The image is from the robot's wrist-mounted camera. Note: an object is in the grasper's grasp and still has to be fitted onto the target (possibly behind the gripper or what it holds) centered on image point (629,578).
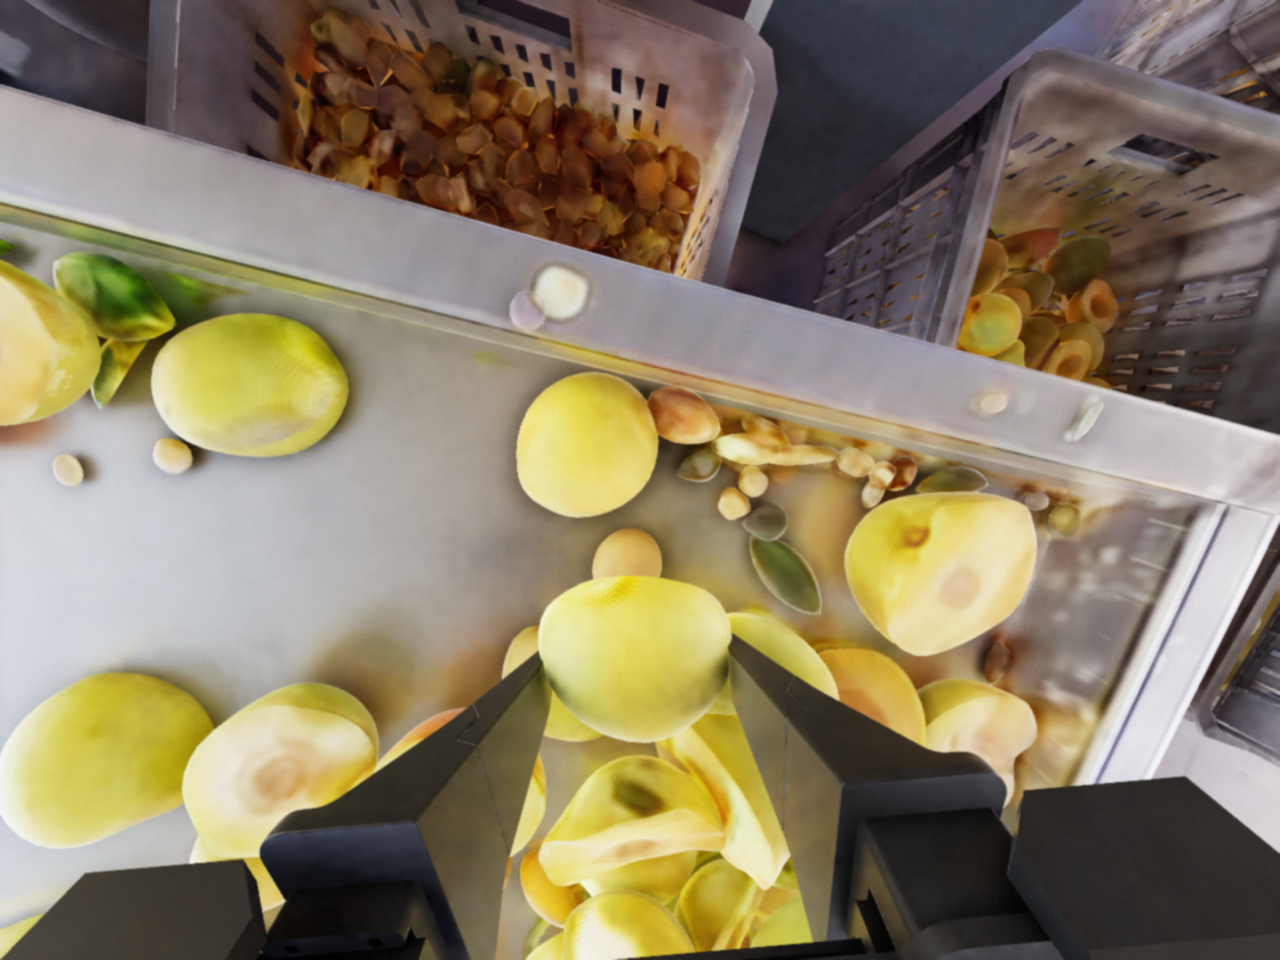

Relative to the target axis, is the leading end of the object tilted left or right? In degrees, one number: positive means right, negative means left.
6

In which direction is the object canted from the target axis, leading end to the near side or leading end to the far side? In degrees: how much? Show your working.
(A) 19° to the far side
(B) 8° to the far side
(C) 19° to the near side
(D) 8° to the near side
Leading end at (634, 636)
30 mm back along its center line: (638, 723)
If it were straight, that would be at (644, 695)
The difference has a component of 30.3 px to the far side
At about 3.16 px/mm, that's 30.3 / 3.16 = 9.6 mm
Its tail end leans asin(9.6 / 30) = 19° that way, so its leading end points to the near side
=> C

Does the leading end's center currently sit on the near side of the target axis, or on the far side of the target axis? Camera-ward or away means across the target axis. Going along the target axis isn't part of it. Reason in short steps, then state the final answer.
Leading end at (634, 636), target at (629, 578)
Gap along the axis ≈ 32.8 mm
Pushed straight on, it lands at (626, 594)
Its miss has a component of 15.0 px to the far side
Scale that way ≈ 2.26 px/mm
Offset = 15.0 / 2.26 = 6.6 mm
=> far side
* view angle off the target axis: 24°
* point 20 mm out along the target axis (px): (634, 600)
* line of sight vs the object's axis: 50°
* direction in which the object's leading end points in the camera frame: [-0.05, -0.50, 0.86]
